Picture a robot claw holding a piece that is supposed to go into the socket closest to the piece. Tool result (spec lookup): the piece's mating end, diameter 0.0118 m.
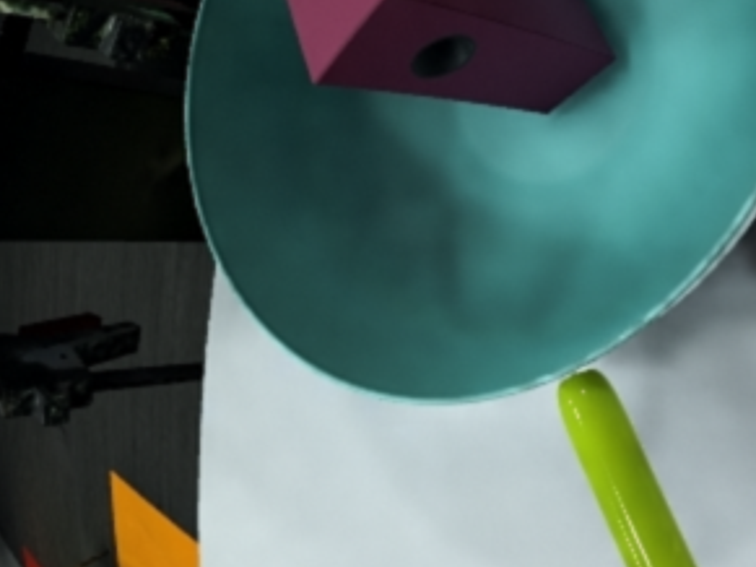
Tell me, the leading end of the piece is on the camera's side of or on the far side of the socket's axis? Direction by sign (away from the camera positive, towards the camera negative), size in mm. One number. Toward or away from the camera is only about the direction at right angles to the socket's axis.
-1

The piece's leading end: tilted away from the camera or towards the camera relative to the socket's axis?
Away
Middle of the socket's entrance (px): [443, 57]
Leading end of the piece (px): [576, 376]
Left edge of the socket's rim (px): [416, 69]
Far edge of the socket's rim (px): [449, 71]
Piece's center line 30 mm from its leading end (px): [642, 523]
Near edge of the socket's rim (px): [437, 42]
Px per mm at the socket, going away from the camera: 2.4
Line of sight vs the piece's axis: 77 deg
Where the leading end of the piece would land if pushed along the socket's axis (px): [435, 59]
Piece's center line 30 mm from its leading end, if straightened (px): [643, 520]
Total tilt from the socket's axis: 9 deg
